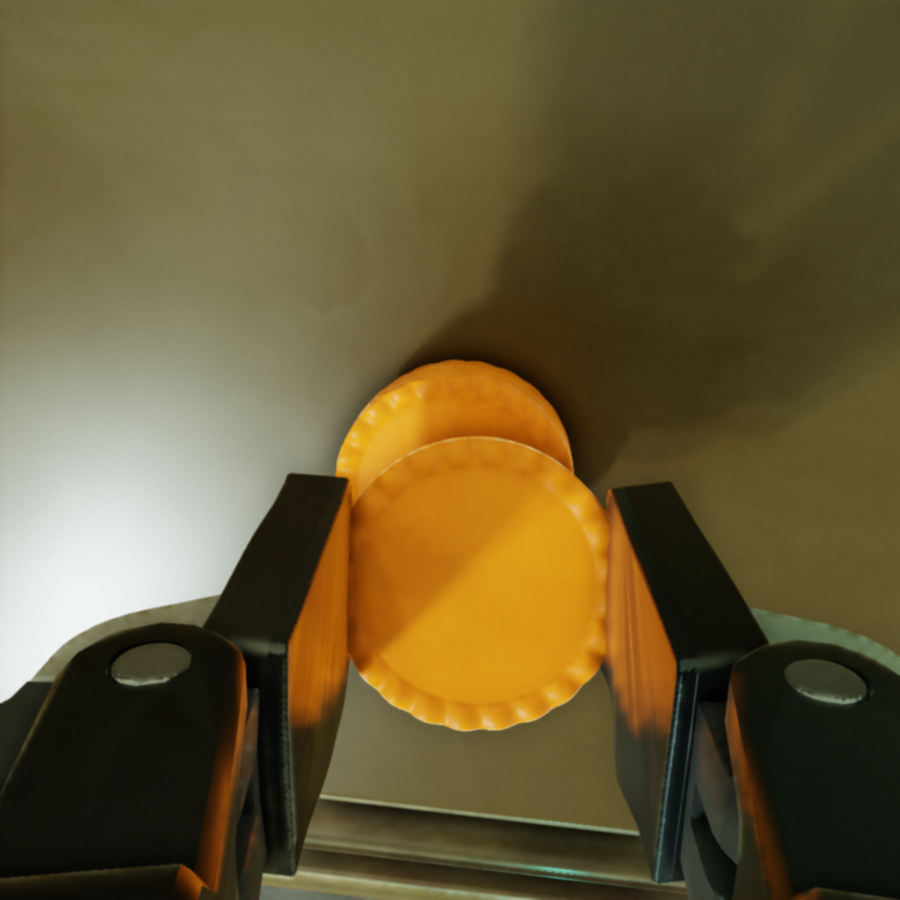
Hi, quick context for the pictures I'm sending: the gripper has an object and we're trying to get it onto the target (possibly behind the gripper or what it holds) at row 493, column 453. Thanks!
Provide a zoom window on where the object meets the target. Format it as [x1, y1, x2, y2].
[280, 190, 780, 690]
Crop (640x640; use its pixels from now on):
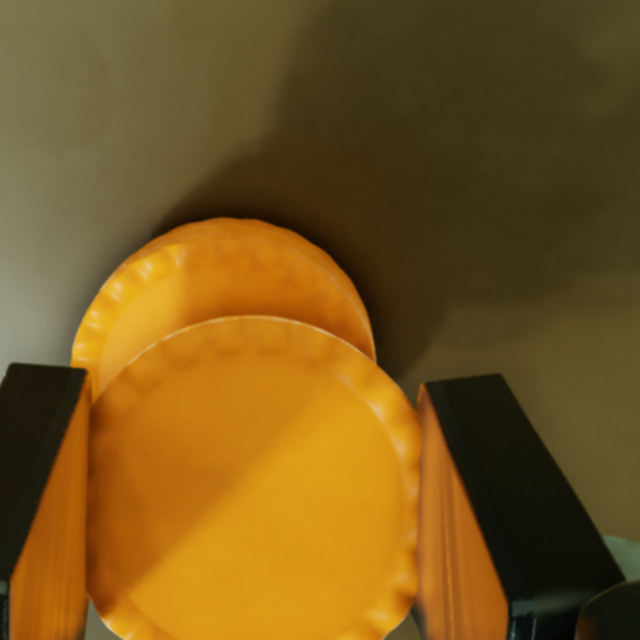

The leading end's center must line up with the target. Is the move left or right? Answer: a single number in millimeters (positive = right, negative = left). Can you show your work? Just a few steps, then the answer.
Leading end at (251, 492), target at (221, 389)
Gap along the axis ≈ 17.5 mm
Pushed straight on, it lands at (261, 418)
Its miss has a component of 44.0 px right
Scale that way ≈ 9.69 px/mm
Offset = 44.0 / 9.69 = 4.5 mm
=> -4.5

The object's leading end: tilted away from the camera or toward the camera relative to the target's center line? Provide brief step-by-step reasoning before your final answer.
If it were straight, the object would be seen about 26° from end-on
It's seen about 12° from end-on
Its tail end leans 26 - 12 = 14° toward the camera, so its leading end points away from the camera
=> away

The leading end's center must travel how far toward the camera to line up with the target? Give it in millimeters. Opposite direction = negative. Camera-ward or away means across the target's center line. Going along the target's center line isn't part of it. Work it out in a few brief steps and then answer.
Leading end at (251, 492), target at (221, 389)
Gap along the axis ≈ 17.5 mm
Pushed straight on, it lands at (261, 418)
Its miss has a component of 21.7 px away from the camera
Scale that way ≈ 8.97 px/mm
Offset = 21.7 / 8.97 = 2.4 mm
=> 2.4

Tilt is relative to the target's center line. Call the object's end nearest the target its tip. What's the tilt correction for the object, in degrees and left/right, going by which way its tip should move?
2° right

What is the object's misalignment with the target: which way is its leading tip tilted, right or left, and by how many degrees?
Left, 2 degrees

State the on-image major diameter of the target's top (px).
312

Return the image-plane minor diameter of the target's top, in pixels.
285

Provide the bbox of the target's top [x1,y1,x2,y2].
[69, 237, 378, 528]

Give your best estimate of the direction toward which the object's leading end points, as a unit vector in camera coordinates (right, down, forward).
[0.02, -0.07, 1.00]

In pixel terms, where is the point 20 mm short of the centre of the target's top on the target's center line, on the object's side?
(202, 471)
